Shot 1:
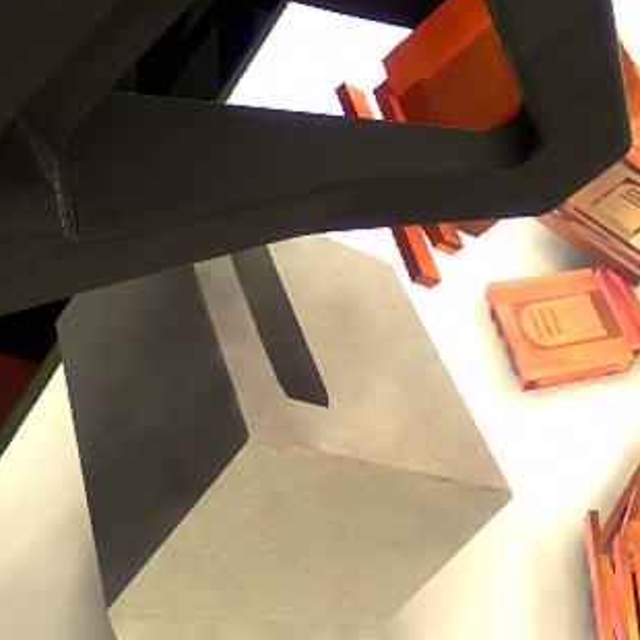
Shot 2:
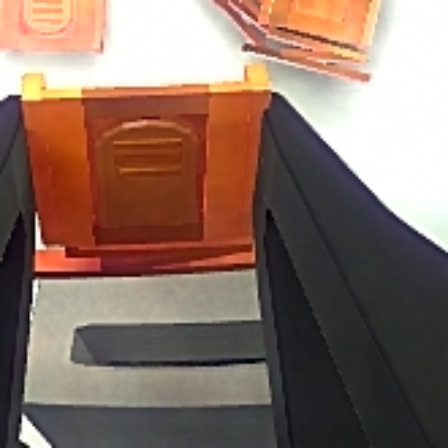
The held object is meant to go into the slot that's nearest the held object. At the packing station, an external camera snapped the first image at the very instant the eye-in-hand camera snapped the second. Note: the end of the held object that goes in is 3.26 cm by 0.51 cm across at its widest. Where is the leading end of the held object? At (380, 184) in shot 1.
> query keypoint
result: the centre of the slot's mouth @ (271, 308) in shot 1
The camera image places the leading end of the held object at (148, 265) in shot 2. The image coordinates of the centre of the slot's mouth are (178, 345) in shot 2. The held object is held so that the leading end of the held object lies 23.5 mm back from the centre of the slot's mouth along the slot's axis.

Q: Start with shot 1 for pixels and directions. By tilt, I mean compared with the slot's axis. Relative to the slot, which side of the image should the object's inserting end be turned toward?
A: Right

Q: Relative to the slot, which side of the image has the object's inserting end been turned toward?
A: Left

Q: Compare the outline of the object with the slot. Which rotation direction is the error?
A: Counterclockwise

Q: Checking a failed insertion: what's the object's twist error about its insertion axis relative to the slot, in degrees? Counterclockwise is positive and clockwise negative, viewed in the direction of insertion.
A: 8°

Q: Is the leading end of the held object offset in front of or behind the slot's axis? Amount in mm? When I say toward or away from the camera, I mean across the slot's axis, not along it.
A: Behind, 1.1 mm

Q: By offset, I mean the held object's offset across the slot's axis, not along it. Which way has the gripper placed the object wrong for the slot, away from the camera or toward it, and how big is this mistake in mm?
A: Away from the camera, 1.1 mm.

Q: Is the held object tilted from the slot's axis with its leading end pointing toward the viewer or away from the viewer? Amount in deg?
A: Away, 6 degrees

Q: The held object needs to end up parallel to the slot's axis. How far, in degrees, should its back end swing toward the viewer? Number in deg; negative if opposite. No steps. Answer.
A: -6

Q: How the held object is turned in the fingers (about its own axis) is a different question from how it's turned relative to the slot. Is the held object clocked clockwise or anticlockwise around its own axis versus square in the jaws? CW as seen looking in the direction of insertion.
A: Anticlockwise

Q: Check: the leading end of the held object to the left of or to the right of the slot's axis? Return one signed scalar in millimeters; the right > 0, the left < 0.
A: 1.1

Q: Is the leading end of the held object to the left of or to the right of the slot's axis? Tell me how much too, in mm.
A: Right, 1.1 mm

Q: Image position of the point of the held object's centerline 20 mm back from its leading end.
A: (495, 87)

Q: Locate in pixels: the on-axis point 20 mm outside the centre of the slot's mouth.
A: (356, 201)

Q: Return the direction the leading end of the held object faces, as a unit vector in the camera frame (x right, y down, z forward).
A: [-0.74, 0.54, 0.40]

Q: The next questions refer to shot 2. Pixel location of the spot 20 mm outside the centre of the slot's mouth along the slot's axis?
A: (153, 286)

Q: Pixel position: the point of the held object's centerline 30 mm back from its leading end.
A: (146, 119)

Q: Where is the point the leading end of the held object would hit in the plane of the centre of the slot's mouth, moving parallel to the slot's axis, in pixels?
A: (177, 336)

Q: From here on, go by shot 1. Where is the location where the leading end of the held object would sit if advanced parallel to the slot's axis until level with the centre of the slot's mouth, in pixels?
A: (280, 310)

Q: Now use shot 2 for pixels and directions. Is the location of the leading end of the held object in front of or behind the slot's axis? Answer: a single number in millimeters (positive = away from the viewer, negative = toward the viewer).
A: 1.5

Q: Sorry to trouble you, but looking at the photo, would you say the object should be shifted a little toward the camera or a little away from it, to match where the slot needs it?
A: toward
